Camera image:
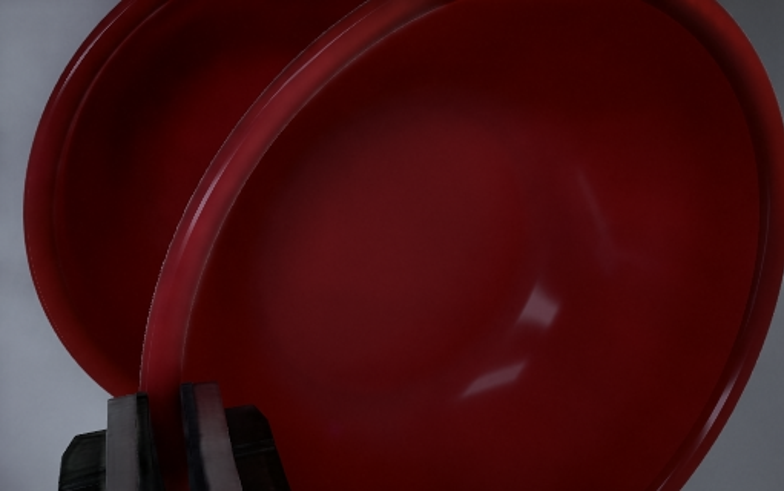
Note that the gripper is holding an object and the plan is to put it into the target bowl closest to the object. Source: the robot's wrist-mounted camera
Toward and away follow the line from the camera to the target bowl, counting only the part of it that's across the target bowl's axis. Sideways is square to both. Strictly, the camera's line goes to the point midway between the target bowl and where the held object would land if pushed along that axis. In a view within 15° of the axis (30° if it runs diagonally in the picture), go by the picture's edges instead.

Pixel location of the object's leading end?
(403, 254)

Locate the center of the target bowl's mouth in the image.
(323, 216)

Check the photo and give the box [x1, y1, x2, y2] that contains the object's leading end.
[241, 86, 538, 404]

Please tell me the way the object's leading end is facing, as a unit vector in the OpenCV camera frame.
[-0.47, -0.33, 0.82]

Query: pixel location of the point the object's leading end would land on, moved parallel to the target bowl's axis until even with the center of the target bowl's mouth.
(361, 214)

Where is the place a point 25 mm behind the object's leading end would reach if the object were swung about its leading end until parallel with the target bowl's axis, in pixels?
(446, 295)

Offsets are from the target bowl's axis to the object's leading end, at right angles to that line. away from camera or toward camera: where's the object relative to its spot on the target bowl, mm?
away from camera, 8.8 mm

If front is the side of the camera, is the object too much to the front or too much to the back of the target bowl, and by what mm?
Too much to the back, 8.8 mm.

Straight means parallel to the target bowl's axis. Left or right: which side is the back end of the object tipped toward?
Right

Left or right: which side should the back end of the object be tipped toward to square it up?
Left

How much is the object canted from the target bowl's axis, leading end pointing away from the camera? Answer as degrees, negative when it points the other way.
1

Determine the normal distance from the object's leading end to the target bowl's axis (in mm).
12.4
